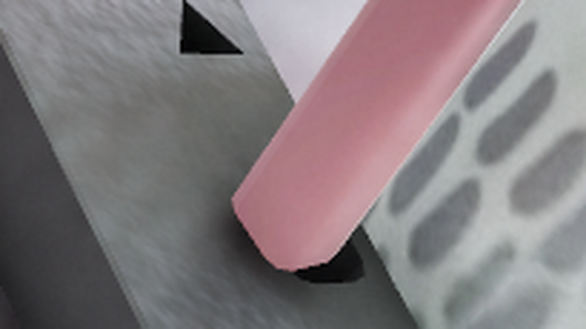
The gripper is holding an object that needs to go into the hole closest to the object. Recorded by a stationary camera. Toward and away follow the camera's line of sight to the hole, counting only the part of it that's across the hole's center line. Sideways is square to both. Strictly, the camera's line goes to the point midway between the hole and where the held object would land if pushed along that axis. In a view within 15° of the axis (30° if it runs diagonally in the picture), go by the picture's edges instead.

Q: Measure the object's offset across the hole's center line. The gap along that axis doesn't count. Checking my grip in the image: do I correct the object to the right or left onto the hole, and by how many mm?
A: Right, 4.4 mm

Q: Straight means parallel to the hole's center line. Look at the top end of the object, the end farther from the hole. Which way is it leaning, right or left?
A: Left

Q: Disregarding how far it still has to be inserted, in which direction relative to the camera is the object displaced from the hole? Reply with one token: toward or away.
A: toward

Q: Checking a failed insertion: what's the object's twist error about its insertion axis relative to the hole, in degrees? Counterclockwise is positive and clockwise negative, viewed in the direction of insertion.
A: 6°

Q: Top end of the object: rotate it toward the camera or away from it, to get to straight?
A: Away

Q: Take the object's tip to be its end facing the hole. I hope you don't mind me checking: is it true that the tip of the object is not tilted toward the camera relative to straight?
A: Yes

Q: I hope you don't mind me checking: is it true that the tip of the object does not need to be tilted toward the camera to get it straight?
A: No
